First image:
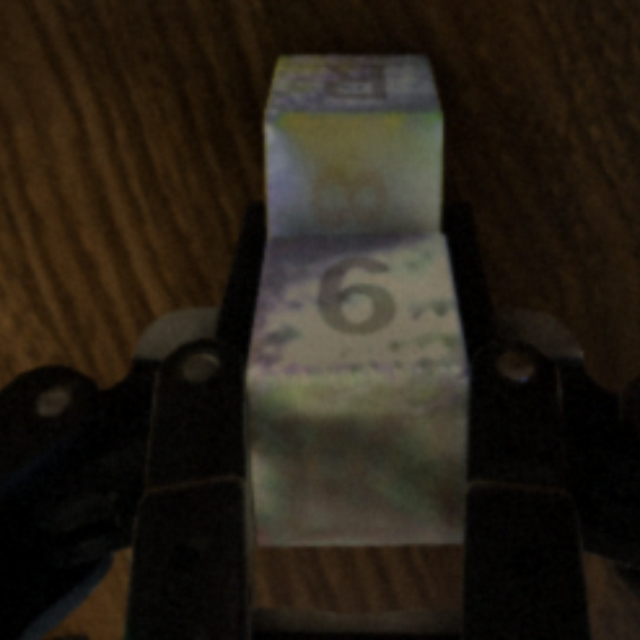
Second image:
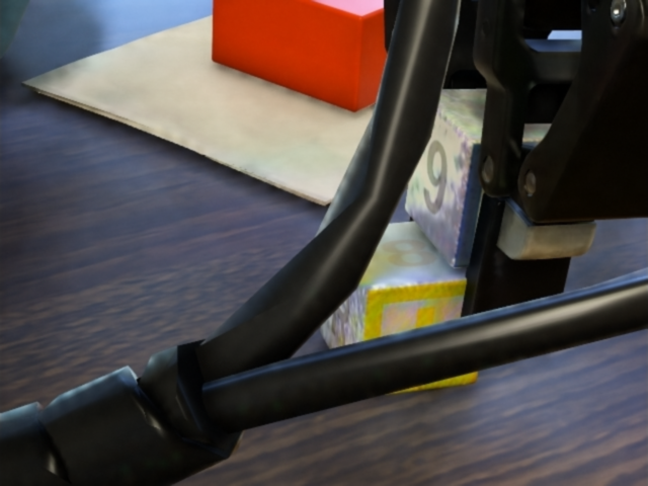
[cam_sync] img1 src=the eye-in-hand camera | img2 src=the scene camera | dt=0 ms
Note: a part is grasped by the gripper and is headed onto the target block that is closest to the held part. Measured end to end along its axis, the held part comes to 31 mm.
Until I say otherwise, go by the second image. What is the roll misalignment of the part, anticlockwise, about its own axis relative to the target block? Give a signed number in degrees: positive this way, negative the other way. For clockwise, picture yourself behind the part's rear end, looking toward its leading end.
1
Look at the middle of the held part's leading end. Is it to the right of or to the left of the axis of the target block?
Right
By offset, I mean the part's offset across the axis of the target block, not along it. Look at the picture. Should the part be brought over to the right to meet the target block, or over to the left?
left
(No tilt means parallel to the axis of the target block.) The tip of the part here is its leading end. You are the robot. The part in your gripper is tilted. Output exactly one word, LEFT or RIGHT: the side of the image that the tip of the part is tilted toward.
LEFT
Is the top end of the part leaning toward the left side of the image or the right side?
Right side
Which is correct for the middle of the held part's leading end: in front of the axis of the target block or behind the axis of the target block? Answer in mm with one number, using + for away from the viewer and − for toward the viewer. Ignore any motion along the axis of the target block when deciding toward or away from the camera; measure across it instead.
8.2
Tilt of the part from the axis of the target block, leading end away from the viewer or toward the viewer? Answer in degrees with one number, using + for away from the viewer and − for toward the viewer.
-1
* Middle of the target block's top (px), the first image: x=353, y=198
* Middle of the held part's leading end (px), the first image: x=357, y=307
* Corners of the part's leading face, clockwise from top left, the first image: x=266, y=231, x=445, y=229, x=444, y=379, x=274, y=381
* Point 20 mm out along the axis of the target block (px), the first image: x=354, y=270
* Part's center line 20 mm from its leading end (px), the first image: x=358, y=402
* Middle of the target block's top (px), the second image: x=407, y=251
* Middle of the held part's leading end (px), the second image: x=485, y=236
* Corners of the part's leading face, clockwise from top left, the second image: x=403, y=210, x=518, y=205, x=572, y=263, x=450, y=270
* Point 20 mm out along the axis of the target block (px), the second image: x=414, y=171
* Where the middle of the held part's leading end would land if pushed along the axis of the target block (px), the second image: x=485, y=242
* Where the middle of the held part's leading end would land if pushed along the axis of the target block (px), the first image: x=357, y=301
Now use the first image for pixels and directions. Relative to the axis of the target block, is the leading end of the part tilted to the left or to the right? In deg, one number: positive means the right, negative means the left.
0
